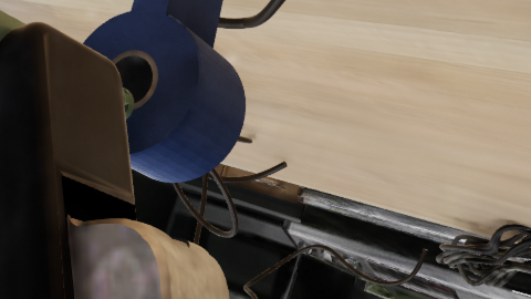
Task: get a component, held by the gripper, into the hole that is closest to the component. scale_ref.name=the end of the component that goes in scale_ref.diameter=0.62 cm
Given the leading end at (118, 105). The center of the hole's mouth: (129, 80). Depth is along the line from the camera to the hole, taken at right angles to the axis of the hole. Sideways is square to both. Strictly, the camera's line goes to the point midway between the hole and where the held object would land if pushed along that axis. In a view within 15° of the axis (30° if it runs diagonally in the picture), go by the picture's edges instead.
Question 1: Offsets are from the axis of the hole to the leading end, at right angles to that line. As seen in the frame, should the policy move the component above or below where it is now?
Above
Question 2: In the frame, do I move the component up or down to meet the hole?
up
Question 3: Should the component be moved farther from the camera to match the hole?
Yes
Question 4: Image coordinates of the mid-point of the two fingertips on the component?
(26, 53)
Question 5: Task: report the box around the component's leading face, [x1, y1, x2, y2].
[102, 88, 134, 123]
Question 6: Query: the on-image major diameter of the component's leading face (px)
37 px
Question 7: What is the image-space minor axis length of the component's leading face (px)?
30 px
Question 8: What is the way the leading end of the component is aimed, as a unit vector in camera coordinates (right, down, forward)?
[0.55, 0.33, 0.77]
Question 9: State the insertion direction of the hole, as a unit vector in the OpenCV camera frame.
[0.53, 0.37, 0.77]
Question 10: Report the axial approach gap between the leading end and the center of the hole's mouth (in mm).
3.2 mm
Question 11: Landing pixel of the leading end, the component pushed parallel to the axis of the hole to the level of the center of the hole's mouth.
(128, 111)
